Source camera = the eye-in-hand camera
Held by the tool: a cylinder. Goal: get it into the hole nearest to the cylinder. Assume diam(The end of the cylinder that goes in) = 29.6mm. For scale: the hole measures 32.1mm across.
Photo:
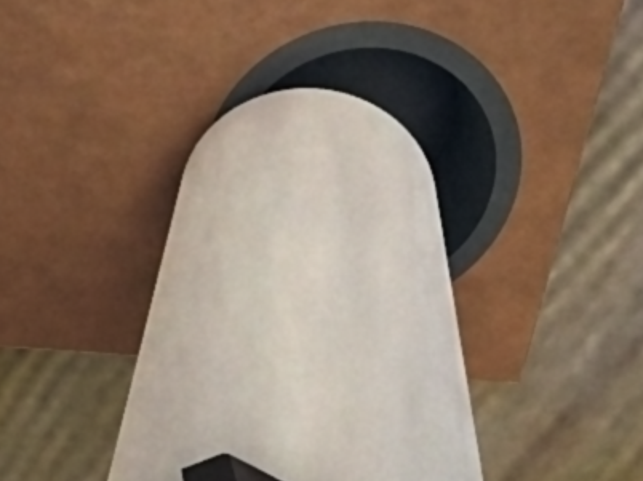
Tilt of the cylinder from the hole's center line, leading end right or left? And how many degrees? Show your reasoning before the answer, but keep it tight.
Leading end at x=307, y=205
30 mm back along its center line: x=301, y=356
If it were straight, that would be at x=338, y=351
The difference has a component of 36.9 px left
At about 10.7 px/mm, that's 36.9 / 10.7 = 3.4 mm
Its rear end leans asin(3.4 / 30) = 7° that way, so its leading end points right
Answer: 7 degrees right
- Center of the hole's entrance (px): x=362, y=176
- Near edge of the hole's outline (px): x=331, y=52
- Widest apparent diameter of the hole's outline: 271 px
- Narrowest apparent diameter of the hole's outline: 240 px
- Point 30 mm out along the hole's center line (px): x=405, y=310
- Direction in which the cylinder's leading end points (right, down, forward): [0.04, -0.47, 0.88]
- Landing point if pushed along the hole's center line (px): x=303, y=189
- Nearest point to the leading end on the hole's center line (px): x=368, y=192
